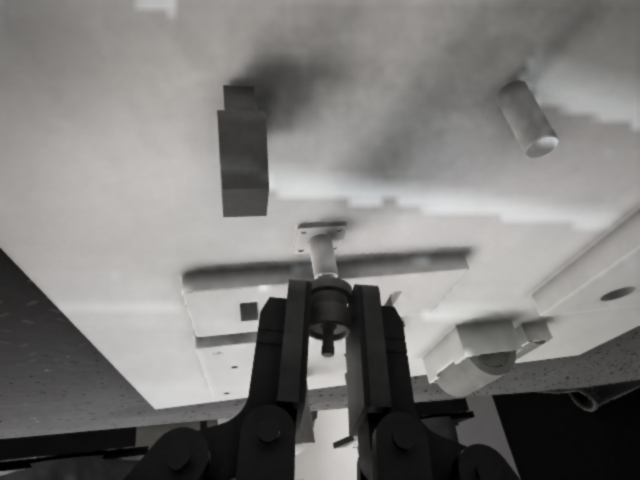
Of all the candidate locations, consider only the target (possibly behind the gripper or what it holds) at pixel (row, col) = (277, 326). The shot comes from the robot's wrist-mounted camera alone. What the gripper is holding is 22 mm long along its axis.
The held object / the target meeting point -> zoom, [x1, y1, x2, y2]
[260, 230, 400, 370]
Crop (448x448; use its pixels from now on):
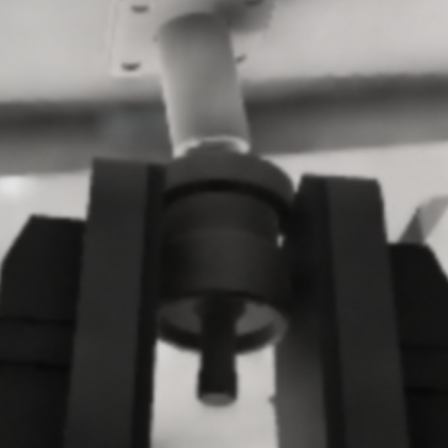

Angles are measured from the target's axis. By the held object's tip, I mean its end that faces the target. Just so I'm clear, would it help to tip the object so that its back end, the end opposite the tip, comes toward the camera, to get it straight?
No

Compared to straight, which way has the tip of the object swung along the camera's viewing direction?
Away from the camera

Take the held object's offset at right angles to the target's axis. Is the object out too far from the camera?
No
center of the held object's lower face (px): [220, 188]
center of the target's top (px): [213, 153]
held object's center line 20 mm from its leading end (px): [217, 377]
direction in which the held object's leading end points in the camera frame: [0.03, -0.79, 0.61]
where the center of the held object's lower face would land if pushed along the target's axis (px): [209, 124]
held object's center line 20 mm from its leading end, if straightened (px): [255, 384]
